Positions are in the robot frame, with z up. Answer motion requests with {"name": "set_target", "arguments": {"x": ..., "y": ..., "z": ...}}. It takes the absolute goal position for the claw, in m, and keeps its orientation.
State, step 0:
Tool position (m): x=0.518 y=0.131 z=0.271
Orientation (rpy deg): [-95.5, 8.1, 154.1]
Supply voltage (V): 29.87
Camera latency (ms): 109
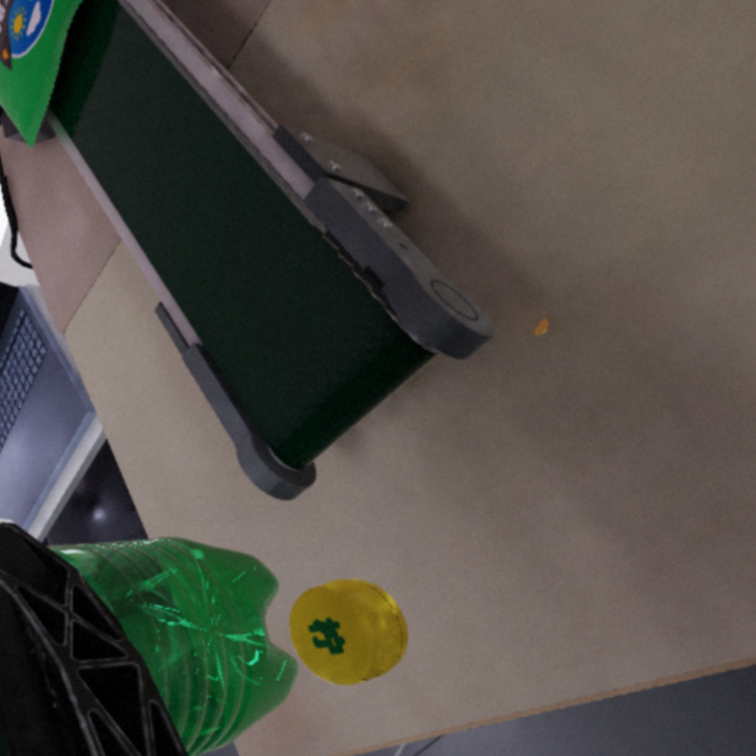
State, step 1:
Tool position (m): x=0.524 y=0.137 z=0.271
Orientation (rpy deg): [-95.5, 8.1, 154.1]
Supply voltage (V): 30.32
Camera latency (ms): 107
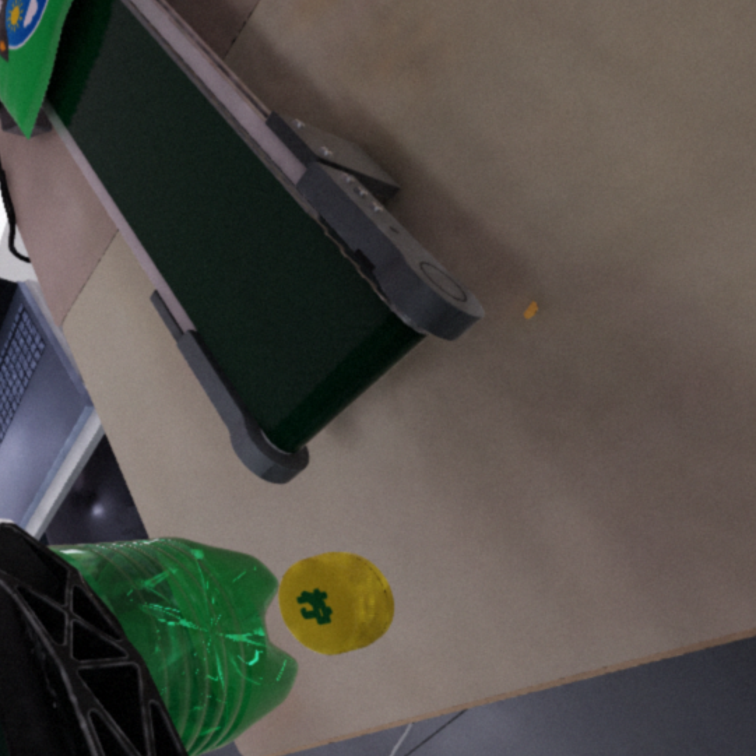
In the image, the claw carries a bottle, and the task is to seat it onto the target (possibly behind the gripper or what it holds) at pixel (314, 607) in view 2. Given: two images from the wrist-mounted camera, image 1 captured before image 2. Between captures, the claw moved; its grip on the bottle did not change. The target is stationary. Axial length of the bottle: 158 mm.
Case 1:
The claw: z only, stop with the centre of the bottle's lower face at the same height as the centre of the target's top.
{"name": "set_target", "arguments": {"x": 0.524, "y": 0.137, "z": 0.249}}
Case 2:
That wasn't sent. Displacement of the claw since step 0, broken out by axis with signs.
x=0.006 y=0.006 z=0.000
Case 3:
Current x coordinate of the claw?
0.524
